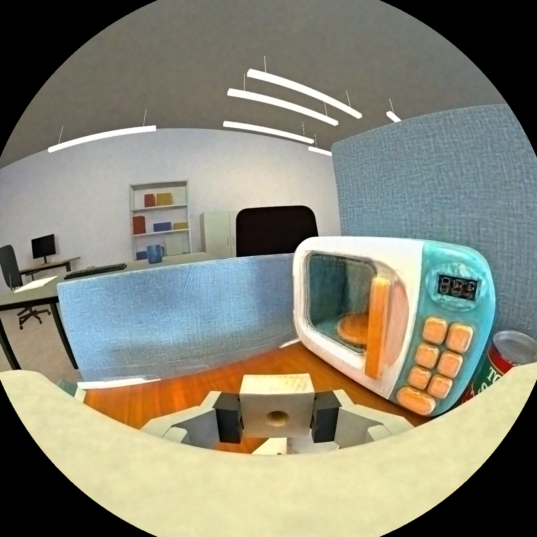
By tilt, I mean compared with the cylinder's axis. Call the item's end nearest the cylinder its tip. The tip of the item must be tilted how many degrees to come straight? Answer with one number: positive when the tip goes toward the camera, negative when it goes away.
-8°
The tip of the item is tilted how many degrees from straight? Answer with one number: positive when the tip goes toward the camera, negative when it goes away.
+8°
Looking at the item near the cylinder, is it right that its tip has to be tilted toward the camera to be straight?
No
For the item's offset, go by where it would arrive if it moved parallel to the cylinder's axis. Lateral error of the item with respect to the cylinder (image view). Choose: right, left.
Left
